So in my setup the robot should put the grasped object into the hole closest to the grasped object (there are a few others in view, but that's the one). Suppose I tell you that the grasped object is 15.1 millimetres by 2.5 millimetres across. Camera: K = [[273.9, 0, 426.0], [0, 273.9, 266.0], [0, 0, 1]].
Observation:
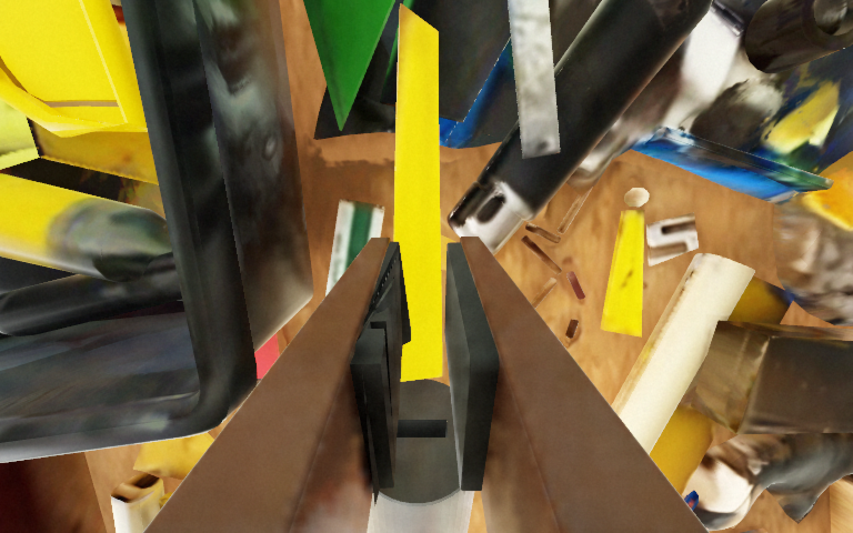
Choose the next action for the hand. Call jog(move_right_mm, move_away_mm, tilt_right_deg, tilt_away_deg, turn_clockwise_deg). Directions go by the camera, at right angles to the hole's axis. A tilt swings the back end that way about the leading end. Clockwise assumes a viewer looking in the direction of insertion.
jog(0.4, -4.3, 0, -1, 10)

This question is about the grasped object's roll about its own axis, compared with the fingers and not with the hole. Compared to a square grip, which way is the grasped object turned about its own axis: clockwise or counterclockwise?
counterclockwise

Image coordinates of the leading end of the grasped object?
(416, 376)

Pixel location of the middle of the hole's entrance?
(418, 428)

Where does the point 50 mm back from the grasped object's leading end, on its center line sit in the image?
(417, 211)

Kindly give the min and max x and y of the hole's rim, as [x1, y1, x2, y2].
[387, 419, 448, 437]

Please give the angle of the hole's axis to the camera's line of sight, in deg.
34 degrees

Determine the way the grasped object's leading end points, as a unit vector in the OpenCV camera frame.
[-0.02, 0.90, 0.43]

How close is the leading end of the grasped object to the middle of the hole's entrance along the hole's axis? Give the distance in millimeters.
17.7 mm

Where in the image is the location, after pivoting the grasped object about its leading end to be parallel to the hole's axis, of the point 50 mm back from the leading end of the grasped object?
(416, 212)

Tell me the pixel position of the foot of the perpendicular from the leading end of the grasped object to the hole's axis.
(418, 388)

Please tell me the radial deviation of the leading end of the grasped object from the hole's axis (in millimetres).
4.4 mm
